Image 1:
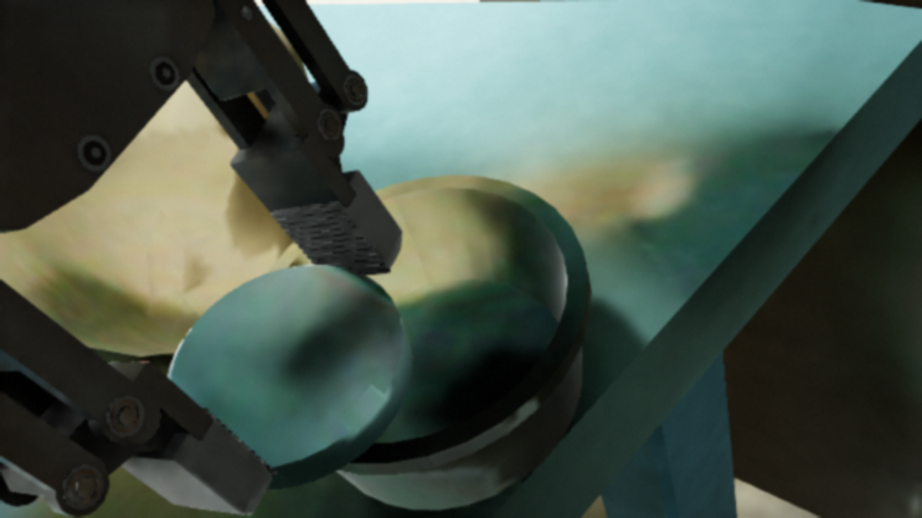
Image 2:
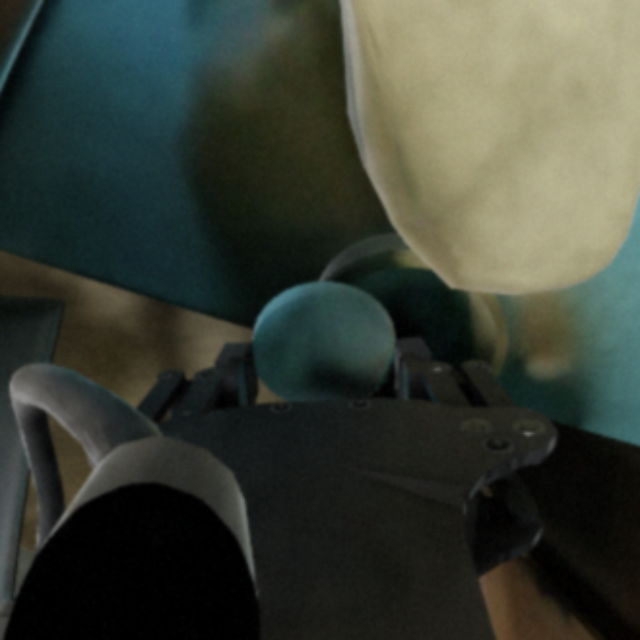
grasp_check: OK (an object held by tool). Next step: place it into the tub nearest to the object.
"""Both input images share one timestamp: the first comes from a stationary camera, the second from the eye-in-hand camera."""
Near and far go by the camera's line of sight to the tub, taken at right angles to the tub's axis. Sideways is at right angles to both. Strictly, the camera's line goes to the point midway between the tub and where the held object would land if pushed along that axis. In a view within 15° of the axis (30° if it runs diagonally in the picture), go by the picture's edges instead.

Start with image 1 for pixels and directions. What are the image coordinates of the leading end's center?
(300, 385)

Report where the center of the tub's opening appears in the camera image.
(407, 301)

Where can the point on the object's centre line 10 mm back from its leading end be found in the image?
(280, 354)

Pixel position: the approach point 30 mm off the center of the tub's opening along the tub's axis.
(355, 194)

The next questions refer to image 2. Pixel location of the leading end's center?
(324, 338)

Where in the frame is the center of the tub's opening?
(402, 354)

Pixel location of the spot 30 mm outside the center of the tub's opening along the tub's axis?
(411, 415)

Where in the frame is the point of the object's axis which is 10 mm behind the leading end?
(324, 358)

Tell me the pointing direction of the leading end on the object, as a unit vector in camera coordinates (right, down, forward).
[0.03, -0.56, 0.83]

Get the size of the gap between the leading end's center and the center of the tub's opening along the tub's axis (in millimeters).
4.1

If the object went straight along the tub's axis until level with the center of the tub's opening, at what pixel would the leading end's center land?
(324, 331)

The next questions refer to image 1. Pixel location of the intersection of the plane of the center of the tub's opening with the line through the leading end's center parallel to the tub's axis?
(308, 397)

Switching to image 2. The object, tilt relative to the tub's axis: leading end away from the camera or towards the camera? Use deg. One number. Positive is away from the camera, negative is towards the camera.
-3

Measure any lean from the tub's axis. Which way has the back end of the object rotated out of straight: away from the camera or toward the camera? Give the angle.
Away from the camera, 3°

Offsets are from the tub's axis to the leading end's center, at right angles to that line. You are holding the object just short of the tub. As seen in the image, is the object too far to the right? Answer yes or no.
No

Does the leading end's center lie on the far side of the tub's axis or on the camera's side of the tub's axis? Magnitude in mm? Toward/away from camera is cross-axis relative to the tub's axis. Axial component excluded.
11.4 mm to the camera's side

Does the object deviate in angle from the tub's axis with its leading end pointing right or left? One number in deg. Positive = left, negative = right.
1
